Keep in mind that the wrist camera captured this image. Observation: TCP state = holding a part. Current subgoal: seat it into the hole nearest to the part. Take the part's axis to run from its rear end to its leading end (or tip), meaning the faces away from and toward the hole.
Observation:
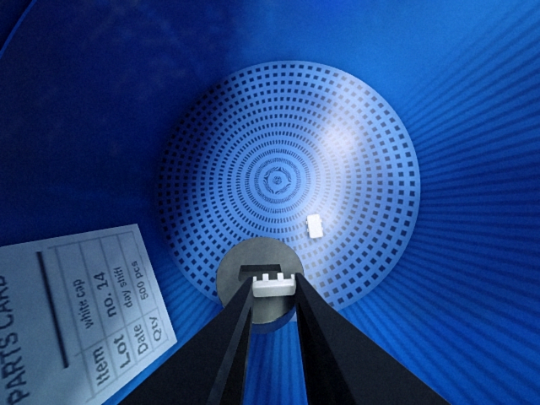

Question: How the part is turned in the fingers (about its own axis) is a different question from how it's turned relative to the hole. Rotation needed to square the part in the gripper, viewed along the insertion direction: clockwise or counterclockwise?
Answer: Clockwise
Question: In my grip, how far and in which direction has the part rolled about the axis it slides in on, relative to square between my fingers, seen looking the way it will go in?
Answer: 4° counterclockwise
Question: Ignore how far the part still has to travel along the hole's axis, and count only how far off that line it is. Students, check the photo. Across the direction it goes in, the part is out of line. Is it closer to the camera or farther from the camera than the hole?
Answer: Closer
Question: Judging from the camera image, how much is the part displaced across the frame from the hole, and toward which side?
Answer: 8.0 mm toward the right
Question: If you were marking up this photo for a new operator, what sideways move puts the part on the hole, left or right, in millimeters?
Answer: Left, 8.0 mm
